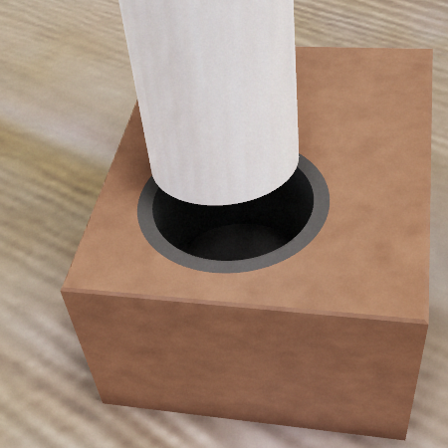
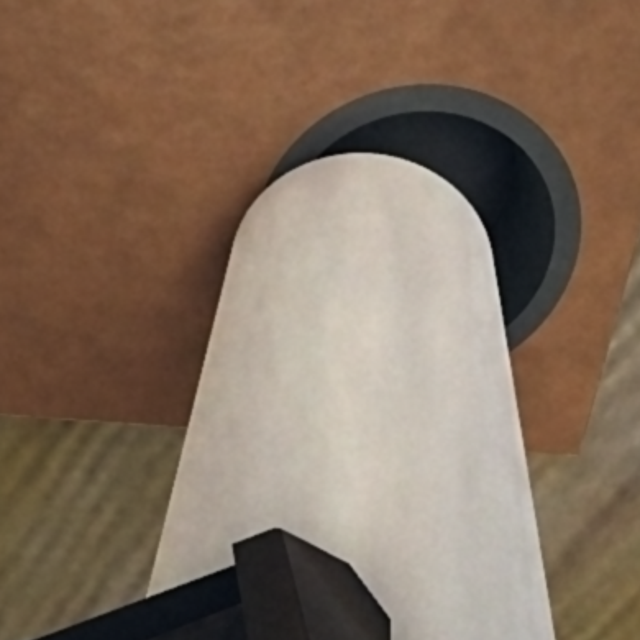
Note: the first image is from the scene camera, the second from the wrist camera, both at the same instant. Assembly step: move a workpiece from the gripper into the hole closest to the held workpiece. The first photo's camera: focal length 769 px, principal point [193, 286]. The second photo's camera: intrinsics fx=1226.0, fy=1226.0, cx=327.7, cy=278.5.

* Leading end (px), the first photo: [224, 161]
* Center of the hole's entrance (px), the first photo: [232, 200]
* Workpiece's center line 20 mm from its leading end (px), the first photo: [214, 69]
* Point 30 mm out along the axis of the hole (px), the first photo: [219, 72]
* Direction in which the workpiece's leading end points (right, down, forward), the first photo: [0.12, 0.73, 0.68]
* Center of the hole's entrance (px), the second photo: [418, 243]
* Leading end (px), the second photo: [361, 273]
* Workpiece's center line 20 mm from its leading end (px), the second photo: [357, 369]
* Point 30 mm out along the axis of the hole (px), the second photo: [462, 381]
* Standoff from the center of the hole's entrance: 4.4 mm
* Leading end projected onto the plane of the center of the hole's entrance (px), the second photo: [357, 256]
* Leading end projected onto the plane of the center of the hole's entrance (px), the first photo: [226, 177]
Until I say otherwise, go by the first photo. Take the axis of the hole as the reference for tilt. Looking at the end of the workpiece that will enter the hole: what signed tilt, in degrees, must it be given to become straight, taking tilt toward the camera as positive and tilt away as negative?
-7°
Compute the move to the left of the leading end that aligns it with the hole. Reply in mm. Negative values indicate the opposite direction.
-0.7
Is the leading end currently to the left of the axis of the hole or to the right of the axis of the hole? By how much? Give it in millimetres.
0.7 mm left
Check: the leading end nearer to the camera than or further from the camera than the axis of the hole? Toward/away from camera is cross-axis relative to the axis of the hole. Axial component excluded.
Further
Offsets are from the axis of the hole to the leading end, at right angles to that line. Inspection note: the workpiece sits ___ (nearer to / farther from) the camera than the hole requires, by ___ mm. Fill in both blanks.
Farther from, 7.1 mm
